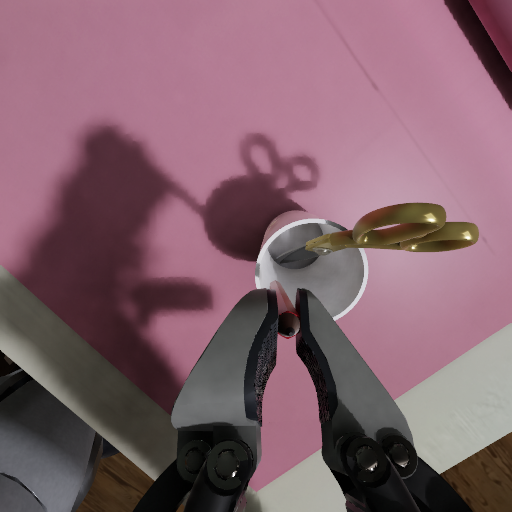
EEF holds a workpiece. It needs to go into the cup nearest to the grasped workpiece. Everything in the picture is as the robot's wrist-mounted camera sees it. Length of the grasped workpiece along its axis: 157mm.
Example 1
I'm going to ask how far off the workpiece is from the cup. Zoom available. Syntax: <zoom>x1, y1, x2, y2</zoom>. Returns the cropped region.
<zoom>150, 150, 420, 420</zoom>
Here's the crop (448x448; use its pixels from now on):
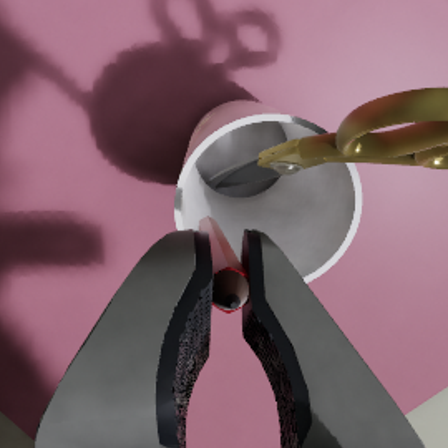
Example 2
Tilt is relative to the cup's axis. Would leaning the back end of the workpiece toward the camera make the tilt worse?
Yes
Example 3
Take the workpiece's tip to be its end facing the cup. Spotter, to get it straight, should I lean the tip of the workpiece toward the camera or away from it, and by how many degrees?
Toward the camera, 16°
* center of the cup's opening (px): (267, 206)
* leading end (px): (207, 226)
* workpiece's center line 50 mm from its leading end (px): (211, 237)
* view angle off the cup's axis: 21 degrees
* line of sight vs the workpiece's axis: 5 degrees
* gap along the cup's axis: 8.8 mm
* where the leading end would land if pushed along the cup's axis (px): (206, 218)
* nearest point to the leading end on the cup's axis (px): (271, 213)
